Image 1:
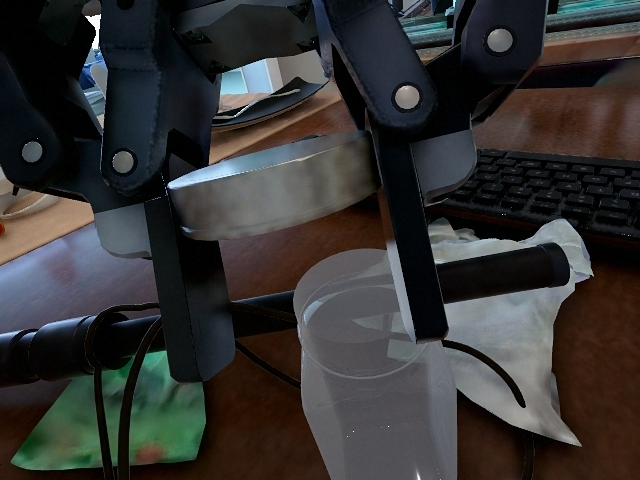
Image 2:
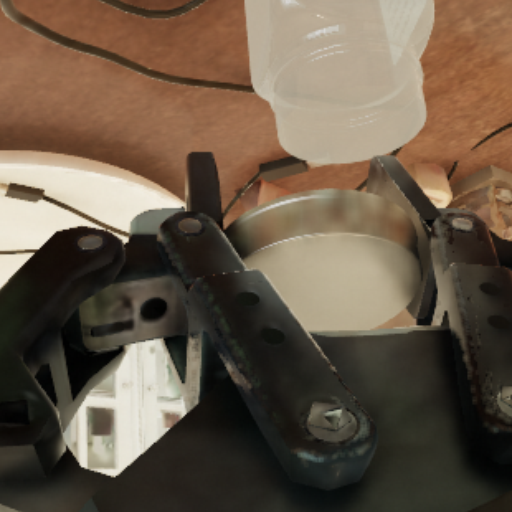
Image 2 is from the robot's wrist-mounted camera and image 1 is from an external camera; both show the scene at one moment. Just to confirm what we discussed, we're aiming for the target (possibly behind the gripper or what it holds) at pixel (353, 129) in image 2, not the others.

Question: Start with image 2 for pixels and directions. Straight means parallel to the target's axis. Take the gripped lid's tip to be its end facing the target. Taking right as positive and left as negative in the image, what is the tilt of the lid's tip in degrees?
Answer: -2°
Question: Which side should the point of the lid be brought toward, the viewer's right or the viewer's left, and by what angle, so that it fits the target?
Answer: The viewer's right, 2°
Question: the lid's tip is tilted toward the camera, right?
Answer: no
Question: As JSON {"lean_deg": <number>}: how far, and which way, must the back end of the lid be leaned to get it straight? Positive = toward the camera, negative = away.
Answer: {"lean_deg": -15}
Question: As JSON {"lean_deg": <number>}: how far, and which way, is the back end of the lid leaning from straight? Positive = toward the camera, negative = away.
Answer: {"lean_deg": 15}
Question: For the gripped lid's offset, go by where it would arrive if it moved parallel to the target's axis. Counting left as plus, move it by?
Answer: -13.0 mm
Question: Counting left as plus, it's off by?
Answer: 13.0 mm
